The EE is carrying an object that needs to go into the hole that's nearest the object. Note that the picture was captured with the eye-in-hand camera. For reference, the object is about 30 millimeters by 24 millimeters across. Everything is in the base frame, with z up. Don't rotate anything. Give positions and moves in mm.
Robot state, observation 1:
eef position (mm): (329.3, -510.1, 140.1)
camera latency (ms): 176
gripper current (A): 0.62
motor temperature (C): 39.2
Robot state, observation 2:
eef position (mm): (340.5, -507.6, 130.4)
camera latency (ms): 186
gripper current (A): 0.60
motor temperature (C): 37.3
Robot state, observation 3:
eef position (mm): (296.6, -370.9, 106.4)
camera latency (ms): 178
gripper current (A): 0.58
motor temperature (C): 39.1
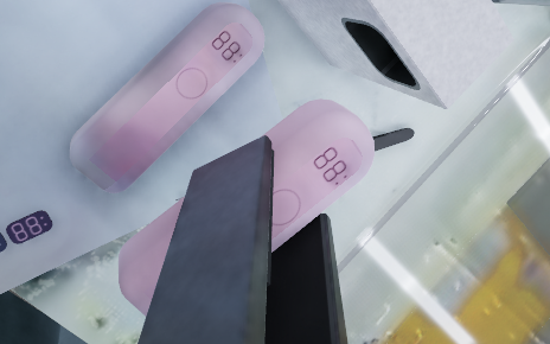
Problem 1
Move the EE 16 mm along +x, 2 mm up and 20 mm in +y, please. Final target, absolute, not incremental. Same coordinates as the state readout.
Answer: (312.6, -350.9, 108.4)
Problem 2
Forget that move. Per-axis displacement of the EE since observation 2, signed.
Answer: (-43.9, 136.7, -24.0)
